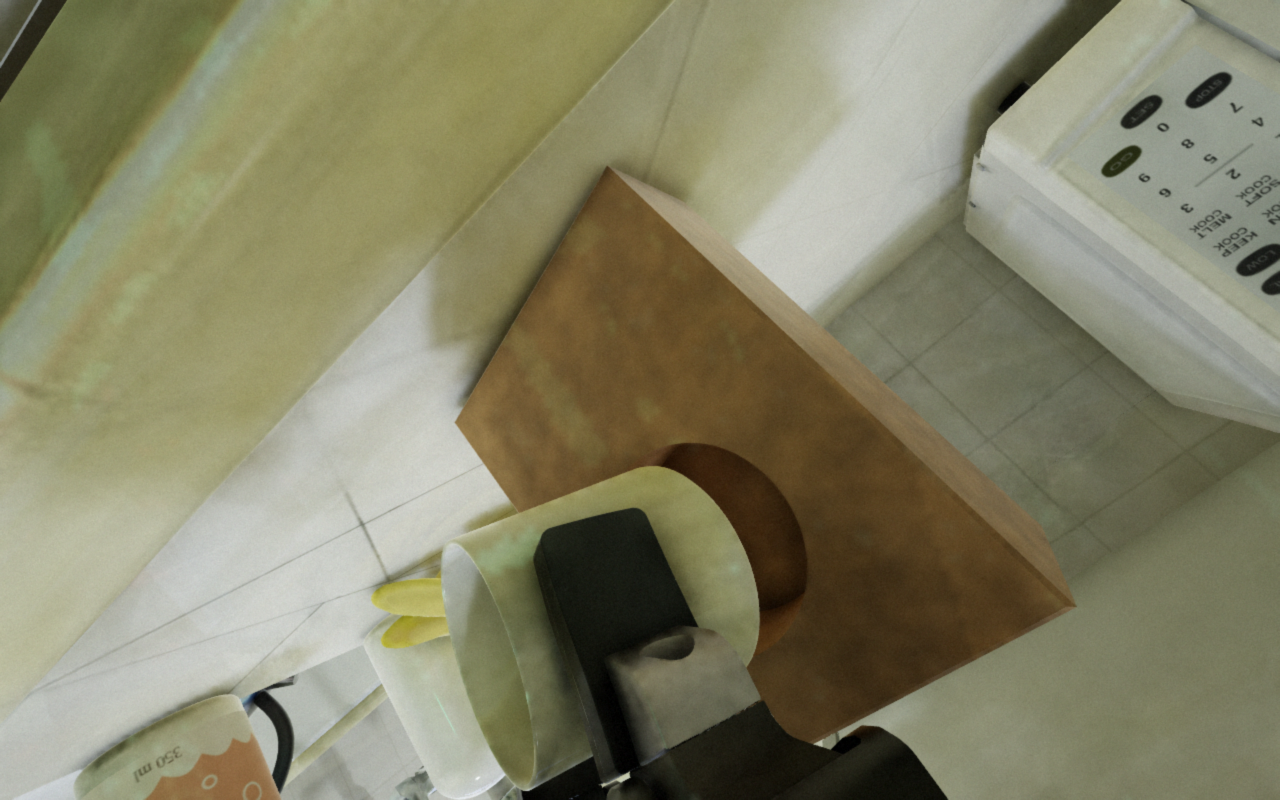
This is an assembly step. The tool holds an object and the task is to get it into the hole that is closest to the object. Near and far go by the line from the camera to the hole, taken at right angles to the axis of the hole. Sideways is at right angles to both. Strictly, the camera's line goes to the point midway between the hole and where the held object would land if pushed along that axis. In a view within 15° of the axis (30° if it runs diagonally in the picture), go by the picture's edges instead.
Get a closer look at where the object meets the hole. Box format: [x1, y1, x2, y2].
[410, 200, 1010, 800]
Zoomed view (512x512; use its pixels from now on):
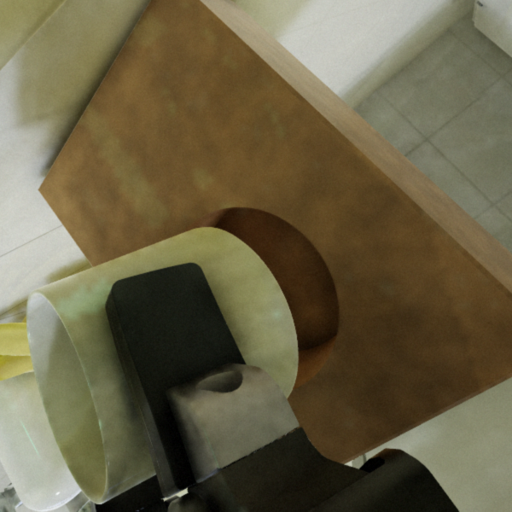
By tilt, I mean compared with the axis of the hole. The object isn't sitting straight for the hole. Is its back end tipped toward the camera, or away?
Away
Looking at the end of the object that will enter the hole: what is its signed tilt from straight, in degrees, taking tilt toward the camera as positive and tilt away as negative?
19°
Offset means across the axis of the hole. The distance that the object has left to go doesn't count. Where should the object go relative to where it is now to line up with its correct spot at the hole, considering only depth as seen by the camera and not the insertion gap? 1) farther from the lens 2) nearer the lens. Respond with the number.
1
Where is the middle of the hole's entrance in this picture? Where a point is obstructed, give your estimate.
(238, 302)
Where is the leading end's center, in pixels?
(225, 316)
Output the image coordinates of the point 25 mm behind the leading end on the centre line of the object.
(157, 351)
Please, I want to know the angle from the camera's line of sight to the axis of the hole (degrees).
35
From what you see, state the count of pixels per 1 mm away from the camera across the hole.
2.5
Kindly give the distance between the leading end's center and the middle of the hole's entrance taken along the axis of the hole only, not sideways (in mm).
11.0
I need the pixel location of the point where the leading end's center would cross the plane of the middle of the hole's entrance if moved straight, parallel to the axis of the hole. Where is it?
(241, 302)
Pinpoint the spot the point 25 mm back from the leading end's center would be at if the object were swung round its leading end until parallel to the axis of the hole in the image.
(179, 354)
